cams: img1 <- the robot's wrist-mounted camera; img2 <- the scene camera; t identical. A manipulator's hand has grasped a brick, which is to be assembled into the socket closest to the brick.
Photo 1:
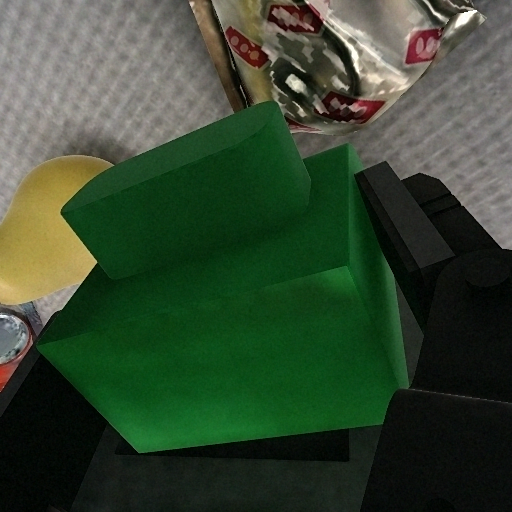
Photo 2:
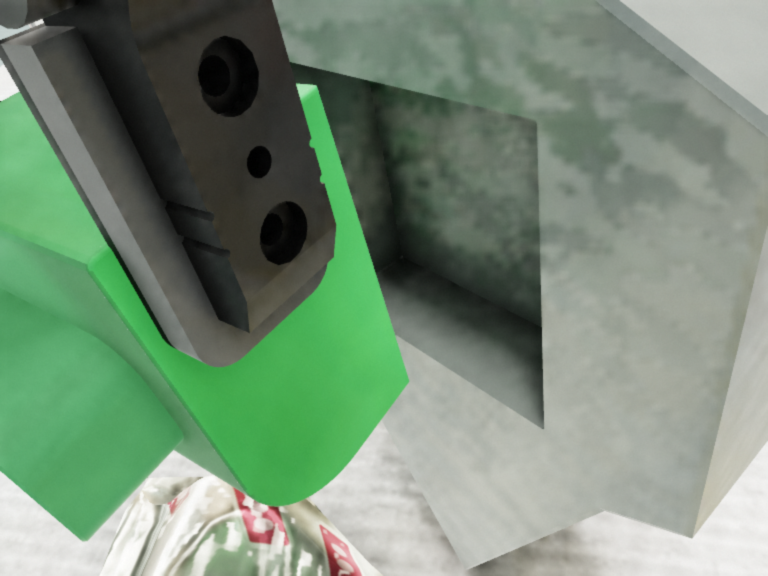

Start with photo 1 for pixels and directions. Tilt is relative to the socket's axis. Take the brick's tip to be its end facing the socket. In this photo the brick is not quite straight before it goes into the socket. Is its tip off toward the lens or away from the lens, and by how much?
Toward the lens, 10°
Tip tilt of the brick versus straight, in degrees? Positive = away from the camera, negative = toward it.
-10°
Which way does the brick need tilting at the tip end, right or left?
Left
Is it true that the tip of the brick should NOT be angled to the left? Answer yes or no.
no
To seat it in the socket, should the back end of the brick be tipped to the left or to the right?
right
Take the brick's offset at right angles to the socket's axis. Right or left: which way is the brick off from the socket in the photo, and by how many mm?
Right, 12 mm
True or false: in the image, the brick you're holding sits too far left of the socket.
False
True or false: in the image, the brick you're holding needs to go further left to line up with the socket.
True
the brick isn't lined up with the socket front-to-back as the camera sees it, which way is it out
forward, toward the camera
